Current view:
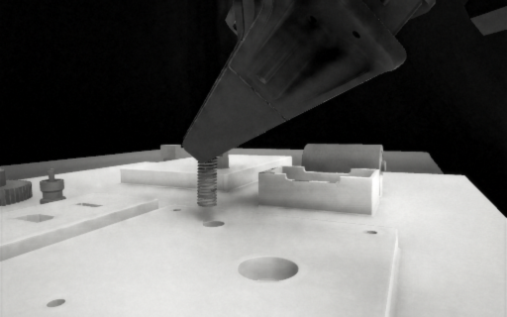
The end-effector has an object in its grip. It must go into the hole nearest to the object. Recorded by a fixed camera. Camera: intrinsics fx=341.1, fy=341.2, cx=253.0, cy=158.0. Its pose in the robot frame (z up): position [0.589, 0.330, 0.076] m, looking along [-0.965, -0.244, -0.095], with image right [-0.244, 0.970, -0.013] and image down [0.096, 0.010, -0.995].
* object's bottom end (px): [206, 204]
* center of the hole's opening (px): [213, 223]
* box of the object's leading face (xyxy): [196, 202, 216, 207]
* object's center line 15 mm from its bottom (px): [207, 168]
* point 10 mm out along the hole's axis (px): [213, 199]
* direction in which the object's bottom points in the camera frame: [-0.03, 0.99, 0.12]
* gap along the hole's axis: 8.1 mm
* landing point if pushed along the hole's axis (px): [207, 223]
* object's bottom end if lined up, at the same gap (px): [213, 204]
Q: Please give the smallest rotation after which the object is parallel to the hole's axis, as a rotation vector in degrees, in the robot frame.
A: [3, -1, 0]
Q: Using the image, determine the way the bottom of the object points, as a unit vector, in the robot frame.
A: [-0.01, -0.05, -1.00]
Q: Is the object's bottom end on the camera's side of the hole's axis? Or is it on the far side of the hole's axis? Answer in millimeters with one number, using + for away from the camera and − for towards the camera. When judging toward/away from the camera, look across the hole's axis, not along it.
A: 0.6
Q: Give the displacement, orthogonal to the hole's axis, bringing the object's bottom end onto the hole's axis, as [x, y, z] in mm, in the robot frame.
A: [-0.4, 2.6, 0.0]
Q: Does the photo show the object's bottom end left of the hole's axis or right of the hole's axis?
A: left
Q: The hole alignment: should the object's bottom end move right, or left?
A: right
